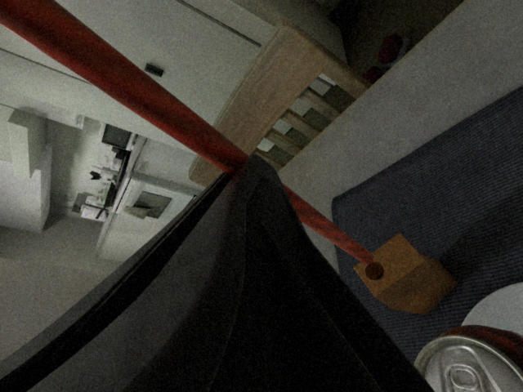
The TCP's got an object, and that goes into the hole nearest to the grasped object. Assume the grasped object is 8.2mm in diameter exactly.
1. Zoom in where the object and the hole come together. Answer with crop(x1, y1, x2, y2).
crop(330, 220, 430, 320)
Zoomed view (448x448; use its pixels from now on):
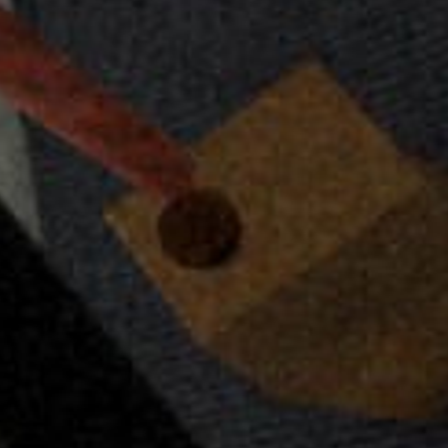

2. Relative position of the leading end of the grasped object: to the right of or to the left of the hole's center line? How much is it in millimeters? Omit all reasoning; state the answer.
Right, 5.5 mm

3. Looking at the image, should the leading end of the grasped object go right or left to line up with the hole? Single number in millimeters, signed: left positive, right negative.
+5.5

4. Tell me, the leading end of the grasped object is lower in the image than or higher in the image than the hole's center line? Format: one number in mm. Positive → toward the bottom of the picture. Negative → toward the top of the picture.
+2.1

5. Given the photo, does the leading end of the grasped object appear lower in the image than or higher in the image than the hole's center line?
Lower

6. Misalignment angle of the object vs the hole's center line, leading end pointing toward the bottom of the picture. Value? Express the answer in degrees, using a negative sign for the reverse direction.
-6

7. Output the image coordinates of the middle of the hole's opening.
(198, 229)

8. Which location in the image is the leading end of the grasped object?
(166, 172)

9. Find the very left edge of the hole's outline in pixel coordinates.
(157, 235)

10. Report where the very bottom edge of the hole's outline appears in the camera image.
(206, 269)

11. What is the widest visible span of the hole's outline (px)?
84 px

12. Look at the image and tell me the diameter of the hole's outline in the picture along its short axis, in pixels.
81 px

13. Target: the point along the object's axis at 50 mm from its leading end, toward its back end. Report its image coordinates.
(57, 93)

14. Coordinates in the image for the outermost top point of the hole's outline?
(191, 189)

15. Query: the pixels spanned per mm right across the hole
6.0

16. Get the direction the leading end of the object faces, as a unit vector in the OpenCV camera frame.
[0.53, 0.35, 0.78]

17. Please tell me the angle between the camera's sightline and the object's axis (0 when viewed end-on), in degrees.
18°

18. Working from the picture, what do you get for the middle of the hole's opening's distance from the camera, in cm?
26.2 cm

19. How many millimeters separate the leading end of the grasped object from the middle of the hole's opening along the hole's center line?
37.2 mm

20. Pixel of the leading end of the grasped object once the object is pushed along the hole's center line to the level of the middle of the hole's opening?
(233, 235)
